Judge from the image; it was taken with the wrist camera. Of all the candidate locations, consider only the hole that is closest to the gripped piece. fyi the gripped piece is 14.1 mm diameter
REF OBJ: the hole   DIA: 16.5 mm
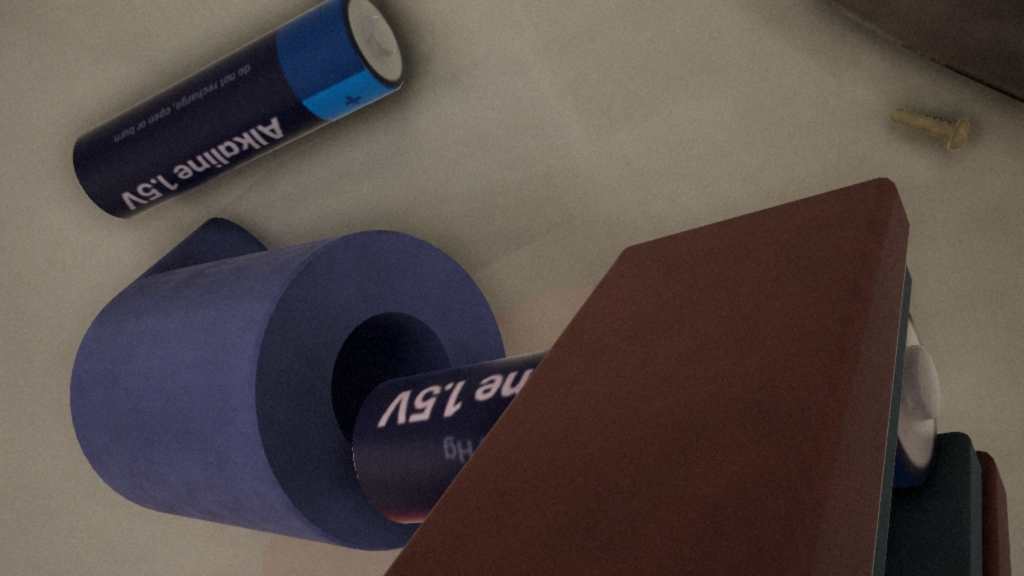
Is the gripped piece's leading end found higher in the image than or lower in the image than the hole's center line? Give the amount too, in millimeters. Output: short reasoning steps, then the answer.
Leading end at (400, 450), hole at (395, 387)
Gap along the axis ≈ 7.9 mm
Pushed straight in, it lands at (354, 447)
Its miss has a component of 60.7 px toward the bottom of the picture
Scale that way ≈ 9.48 px/mm
Offset = 60.7 / 9.48 = 6.4 mm
So: lower, 6.4 mm

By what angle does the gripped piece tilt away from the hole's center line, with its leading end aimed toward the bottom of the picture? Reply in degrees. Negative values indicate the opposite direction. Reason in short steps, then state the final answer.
Leading end at (400, 450)
50 mm back along its center line: (925, 381)
If it were straight, that would be at (891, 481)
The difference has a component of 100.8 px toward the top of the picture
At about 15.29 px/mm, that's 100.8 / 15.29 = 6.6 mm
Its rear end leans asin(6.6 / 50) = 8° that way, so its leading end points toward the bottom of the picture
So: 8

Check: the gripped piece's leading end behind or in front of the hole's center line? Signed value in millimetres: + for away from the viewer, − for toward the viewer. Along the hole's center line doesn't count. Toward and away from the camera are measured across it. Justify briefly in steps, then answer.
Leading end at (400, 450), hole at (395, 387)
Gap along the axis ≈ 7.9 mm
Pushed straight in, it lands at (354, 447)
Its miss has a component of 38.7 px toward the viewer
Scale that way ≈ 7.65 px/mm
Offset = 38.7 / 7.65 = 5.1 mm
So: -5.1

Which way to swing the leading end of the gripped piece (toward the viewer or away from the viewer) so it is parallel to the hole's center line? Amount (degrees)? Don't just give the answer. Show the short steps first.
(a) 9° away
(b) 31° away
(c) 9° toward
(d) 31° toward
If it were straight, the gripped piece would be seen about 38° from end-on
It's seen about 47° from end-on
Its rear end leans 47 - 38 = 9° away from the viewer, so its leading end points toward the viewer
So: a

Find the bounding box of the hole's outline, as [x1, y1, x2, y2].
[331, 312, 453, 464]

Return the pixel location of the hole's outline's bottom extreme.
(392, 465)

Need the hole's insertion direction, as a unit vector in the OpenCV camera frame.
[-0.69, 0.08, 0.72]

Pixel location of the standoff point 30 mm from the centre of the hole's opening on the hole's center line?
(605, 385)

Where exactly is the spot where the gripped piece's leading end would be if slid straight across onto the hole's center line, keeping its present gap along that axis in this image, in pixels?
(442, 387)
